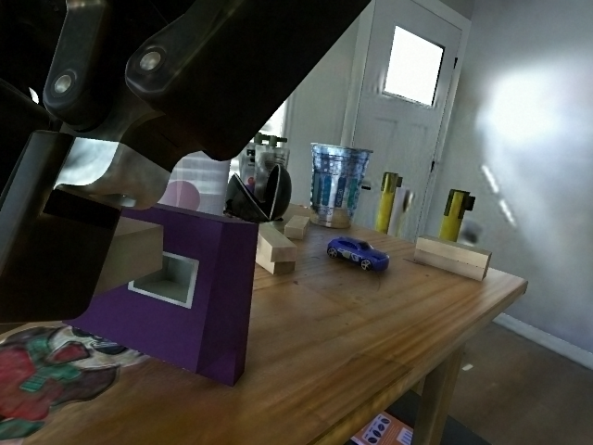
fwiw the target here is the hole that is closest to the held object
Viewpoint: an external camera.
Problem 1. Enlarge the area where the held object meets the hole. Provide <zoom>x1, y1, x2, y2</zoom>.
<zoom>20, 160, 250, 390</zoom>
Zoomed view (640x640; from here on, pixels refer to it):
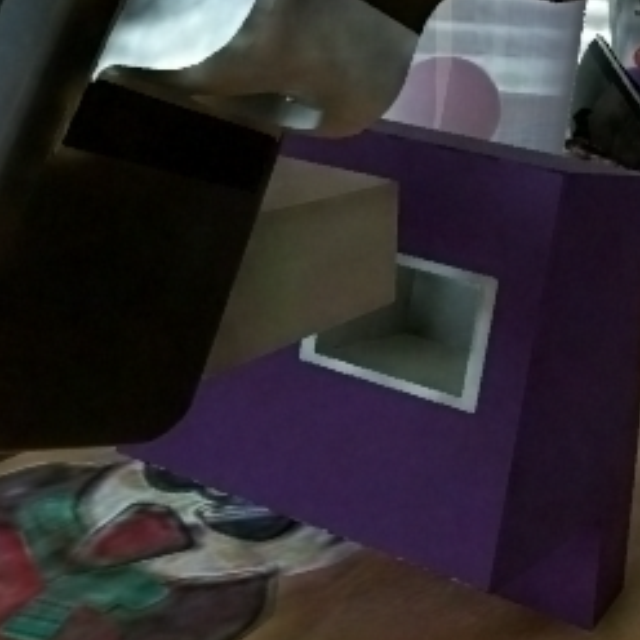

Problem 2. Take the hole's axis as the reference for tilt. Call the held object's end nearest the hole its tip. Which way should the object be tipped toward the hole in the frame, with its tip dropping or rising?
dropping

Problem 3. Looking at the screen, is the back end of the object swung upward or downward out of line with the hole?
downward

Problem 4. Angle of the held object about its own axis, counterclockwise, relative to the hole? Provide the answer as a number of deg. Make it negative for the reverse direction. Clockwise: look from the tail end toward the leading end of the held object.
+1

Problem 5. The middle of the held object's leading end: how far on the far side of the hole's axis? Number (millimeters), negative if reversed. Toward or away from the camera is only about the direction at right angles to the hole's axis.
-4.9

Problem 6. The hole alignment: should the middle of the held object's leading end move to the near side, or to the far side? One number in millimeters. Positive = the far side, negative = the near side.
+4.9

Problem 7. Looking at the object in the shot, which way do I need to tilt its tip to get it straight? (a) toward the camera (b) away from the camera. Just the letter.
b

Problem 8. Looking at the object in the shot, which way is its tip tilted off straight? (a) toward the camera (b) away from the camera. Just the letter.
a

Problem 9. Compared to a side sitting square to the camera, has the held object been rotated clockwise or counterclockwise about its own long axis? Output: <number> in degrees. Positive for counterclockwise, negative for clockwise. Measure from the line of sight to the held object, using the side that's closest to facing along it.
-22

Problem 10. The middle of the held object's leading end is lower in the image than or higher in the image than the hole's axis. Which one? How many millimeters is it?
Higher, 13.7 mm

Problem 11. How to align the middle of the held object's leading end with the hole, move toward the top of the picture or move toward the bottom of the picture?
Down

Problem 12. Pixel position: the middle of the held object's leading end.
(315,222)

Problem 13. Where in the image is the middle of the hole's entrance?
(394,320)

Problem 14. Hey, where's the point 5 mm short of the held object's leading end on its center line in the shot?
(280,231)

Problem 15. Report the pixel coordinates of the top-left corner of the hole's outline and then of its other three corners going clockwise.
(331,246), (481,285), (461,398), (313,352)

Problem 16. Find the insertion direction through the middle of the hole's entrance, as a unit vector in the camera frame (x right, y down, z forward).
[0.29, 0.03, 0.96]

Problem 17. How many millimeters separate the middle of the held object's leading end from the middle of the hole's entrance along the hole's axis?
18.0 mm

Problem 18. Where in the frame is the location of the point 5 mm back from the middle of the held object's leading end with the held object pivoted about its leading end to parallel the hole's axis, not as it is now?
(281,223)
